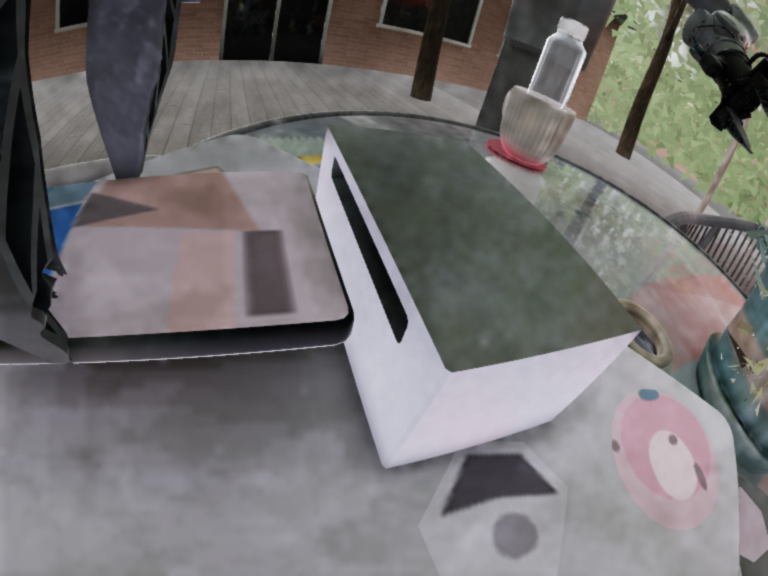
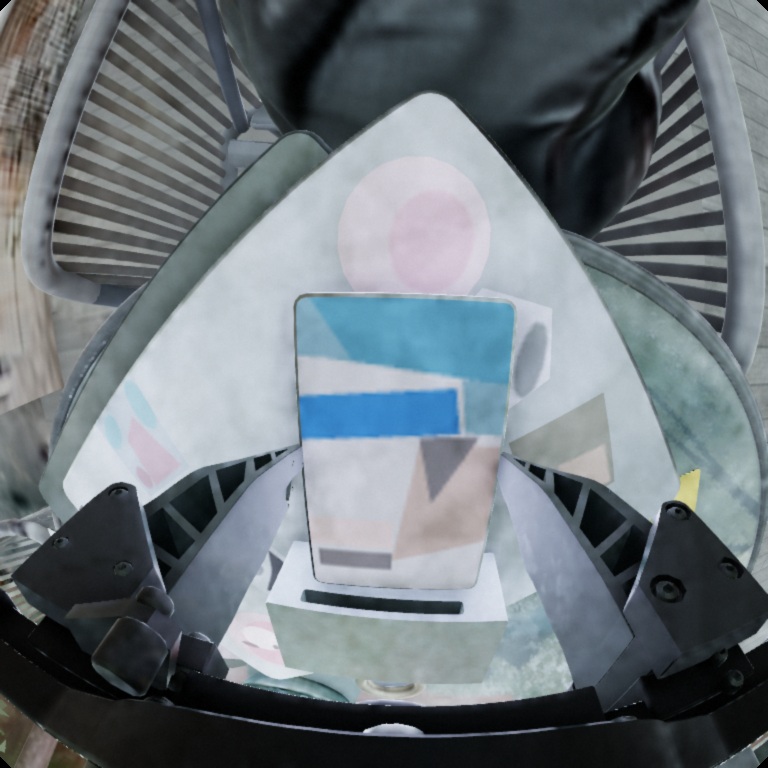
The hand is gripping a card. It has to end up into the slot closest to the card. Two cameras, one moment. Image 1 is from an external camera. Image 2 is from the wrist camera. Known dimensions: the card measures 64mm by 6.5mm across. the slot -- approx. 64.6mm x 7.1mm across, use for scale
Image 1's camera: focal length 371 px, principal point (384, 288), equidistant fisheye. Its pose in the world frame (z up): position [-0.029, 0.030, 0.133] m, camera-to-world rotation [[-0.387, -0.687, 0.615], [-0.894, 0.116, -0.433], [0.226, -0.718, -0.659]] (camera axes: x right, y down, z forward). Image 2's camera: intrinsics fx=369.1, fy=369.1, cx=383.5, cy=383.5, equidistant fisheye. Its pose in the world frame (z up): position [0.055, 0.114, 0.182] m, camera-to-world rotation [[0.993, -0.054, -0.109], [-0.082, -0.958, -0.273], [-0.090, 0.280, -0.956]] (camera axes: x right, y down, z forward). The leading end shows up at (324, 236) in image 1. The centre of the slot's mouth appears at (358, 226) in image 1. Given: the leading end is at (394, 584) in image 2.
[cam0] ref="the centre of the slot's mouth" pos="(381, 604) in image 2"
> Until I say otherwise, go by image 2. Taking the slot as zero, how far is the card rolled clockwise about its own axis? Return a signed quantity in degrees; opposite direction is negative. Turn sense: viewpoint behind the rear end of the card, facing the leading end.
-2
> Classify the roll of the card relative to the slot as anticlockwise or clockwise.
Anticlockwise
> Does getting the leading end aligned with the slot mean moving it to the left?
Yes
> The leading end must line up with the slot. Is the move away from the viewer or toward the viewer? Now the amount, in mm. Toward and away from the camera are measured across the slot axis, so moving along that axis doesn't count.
Toward, 5.9 mm
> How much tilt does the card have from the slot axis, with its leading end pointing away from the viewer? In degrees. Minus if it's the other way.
-1
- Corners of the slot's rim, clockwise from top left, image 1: (334, 155), (409, 321), (398, 346), (330, 176)
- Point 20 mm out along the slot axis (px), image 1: (272, 226)
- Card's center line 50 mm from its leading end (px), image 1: (124, 246)
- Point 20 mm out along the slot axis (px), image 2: (382, 570)
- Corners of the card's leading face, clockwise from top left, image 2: (318, 572), (471, 579), (473, 590), (315, 583)
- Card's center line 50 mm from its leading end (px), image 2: (399, 477)
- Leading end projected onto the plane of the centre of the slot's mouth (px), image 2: (394, 594)
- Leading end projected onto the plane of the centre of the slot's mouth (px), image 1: (349, 236)
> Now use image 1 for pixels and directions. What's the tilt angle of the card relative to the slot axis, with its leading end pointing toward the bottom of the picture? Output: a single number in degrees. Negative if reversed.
-1
